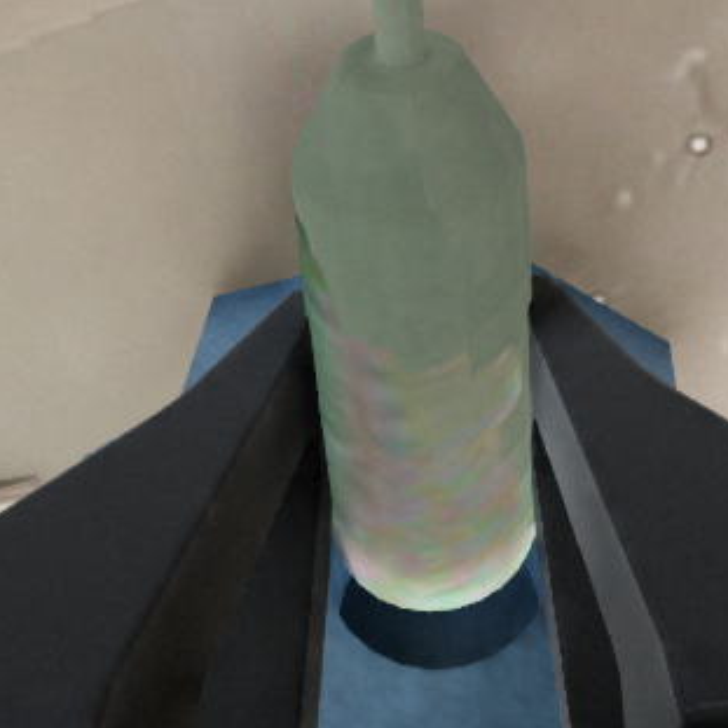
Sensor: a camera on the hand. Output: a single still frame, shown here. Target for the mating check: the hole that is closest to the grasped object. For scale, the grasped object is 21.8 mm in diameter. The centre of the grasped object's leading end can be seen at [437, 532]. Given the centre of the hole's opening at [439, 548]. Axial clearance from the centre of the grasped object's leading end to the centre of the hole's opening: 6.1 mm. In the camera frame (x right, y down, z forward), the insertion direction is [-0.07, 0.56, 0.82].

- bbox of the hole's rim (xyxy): [322, 438, 555, 670]
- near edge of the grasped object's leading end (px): [435, 616]
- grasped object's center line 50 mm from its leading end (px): [408, 150]
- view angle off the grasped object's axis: 39 deg
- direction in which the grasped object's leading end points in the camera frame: [0.00, 0.81, 0.58]
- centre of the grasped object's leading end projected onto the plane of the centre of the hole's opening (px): [437, 550]
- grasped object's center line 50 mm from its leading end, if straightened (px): [435, 317]
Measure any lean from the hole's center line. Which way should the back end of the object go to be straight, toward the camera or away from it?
Toward the camera, by 20°.
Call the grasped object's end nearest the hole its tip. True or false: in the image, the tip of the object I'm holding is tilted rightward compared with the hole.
True
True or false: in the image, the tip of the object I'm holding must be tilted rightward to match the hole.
False
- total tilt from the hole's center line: 20 deg
